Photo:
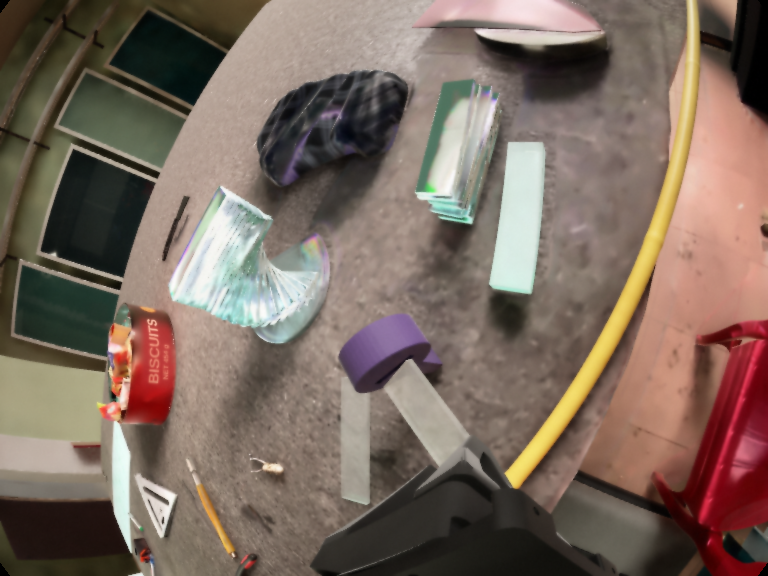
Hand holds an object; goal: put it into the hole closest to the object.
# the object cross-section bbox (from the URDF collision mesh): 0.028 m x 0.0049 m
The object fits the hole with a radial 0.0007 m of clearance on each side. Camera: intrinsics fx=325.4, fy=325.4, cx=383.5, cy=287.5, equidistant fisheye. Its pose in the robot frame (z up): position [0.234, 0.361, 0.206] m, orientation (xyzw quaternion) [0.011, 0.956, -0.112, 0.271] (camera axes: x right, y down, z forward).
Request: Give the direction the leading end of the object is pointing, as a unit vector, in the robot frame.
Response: [0.66, -0.75, 0.00]
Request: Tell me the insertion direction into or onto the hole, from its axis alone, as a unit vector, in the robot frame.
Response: [0.62, -0.79, 0.00]
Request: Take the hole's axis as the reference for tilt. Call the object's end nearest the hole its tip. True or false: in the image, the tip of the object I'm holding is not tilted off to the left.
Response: False
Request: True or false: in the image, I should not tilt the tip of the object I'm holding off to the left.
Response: True
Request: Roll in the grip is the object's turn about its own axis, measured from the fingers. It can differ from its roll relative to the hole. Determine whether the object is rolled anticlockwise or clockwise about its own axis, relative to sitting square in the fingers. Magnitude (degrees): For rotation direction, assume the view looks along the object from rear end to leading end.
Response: anticlockwise, 18°
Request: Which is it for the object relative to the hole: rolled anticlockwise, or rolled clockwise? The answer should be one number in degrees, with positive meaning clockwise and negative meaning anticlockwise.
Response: -18
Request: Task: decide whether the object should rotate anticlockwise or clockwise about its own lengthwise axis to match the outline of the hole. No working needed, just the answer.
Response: clockwise
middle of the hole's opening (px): (394, 369)
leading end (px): (396, 373)
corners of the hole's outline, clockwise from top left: (374, 383), (410, 355), (414, 355), (379, 383)
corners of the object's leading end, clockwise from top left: (406, 359), (411, 358), (388, 385), (382, 387)
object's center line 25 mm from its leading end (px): (421, 407)
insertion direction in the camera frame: [-0.49, -0.72, 0.49]
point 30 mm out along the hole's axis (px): (421, 412)
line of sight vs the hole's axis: 74°
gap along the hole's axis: 2.5 mm
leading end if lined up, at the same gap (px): (396, 373)
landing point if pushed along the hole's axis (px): (394, 369)
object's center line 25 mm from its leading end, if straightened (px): (419, 408)
